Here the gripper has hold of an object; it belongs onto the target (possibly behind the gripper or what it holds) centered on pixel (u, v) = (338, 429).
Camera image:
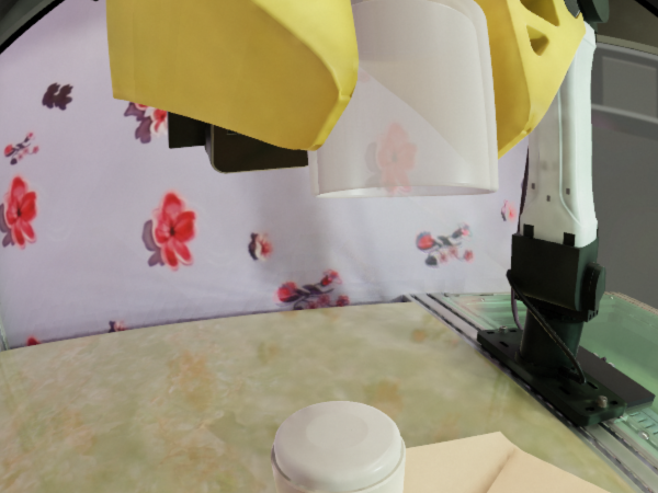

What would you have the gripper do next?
Tilt the object's top 4° right and 5° to the near side, pivoting on its leading end. Shift the object 9.1 mm left and 4.4 mm to the near side. Then guide it straight on.
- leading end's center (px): [404, 192]
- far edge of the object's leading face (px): [398, 197]
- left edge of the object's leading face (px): [311, 197]
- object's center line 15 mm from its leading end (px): [398, 90]
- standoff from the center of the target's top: 35.8 mm
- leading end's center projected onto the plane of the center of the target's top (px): [393, 415]
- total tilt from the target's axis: 6°
